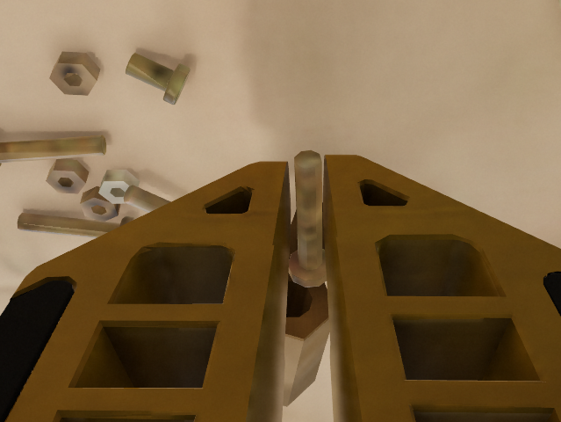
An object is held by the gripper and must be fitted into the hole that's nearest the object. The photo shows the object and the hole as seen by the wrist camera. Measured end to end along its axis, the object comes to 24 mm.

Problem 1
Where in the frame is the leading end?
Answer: (310,270)
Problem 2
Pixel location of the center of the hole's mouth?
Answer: (291,298)
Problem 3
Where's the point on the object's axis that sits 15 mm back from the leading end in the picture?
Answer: (309,202)
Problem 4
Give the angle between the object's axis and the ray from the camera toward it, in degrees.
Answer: 40
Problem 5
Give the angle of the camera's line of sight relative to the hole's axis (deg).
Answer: 32
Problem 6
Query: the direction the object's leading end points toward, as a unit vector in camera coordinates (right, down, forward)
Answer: [0.04, 0.74, 0.67]
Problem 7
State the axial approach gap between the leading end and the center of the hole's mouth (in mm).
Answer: 17.4
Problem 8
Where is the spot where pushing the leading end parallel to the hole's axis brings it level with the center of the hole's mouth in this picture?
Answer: (297,326)
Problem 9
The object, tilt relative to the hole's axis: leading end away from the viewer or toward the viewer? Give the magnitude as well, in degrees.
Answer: 5 deg toward
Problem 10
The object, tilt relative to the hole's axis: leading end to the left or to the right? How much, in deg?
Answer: 9 deg right
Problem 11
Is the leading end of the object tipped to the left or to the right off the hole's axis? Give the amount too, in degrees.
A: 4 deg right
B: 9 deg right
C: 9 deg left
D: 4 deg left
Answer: B
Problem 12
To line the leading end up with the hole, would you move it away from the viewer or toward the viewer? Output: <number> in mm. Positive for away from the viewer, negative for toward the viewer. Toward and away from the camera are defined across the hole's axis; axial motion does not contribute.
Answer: 5.1
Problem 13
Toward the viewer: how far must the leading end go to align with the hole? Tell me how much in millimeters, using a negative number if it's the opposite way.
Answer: -5.1
